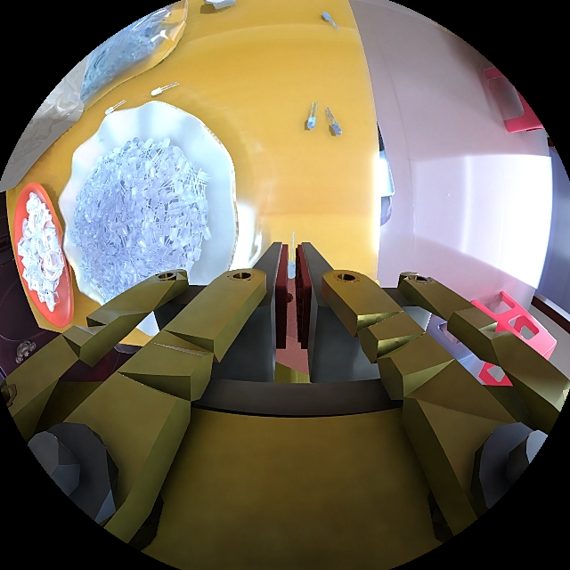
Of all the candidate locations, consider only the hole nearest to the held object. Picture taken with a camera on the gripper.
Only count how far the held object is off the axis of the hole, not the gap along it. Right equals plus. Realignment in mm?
-1.9 mm
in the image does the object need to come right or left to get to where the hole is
left
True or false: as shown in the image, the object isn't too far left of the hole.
True
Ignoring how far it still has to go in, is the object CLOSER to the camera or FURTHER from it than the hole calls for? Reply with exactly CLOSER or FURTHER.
FURTHER
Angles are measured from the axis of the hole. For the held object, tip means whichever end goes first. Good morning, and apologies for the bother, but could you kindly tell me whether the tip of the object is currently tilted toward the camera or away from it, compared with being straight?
Toward
